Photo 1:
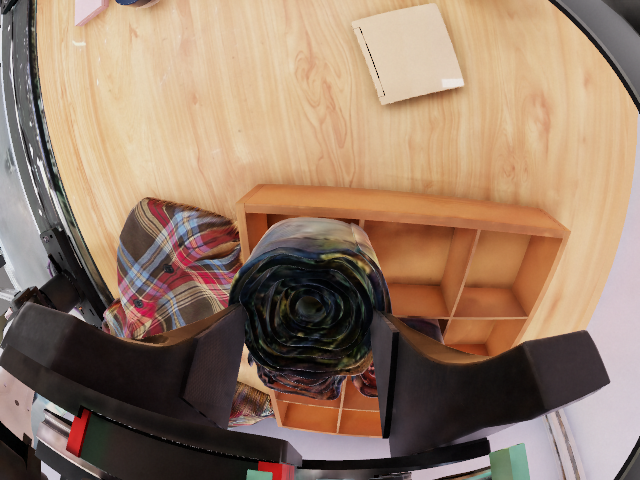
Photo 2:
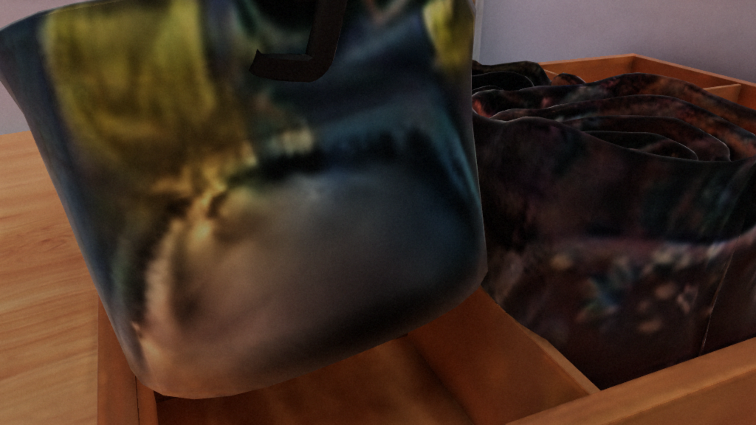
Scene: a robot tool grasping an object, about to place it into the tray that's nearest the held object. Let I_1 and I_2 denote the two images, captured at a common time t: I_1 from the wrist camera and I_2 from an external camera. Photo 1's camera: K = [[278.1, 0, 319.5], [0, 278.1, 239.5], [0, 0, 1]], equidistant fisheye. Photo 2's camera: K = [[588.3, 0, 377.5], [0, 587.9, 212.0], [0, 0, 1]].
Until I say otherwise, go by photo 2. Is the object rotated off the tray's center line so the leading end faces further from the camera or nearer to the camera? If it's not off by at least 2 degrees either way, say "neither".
nearer
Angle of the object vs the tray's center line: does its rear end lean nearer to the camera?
no
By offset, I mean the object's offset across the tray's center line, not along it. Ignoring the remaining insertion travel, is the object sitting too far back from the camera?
Yes.
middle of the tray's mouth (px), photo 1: (302, 266)
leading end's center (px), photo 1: (315, 272)
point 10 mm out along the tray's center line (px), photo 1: (299, 273)
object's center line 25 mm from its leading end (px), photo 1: (313, 289)
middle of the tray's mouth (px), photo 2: (326, 327)
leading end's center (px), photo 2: (298, 265)
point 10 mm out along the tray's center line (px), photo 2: (325, 290)
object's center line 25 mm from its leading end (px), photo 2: (271, 165)
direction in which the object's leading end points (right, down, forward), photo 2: [0.17, 0.90, 0.40]
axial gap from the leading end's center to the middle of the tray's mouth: 10.3 mm
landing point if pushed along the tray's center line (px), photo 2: (300, 301)
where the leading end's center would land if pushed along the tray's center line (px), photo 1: (318, 264)
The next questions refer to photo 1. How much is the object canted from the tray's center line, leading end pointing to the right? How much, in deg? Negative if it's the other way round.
-3
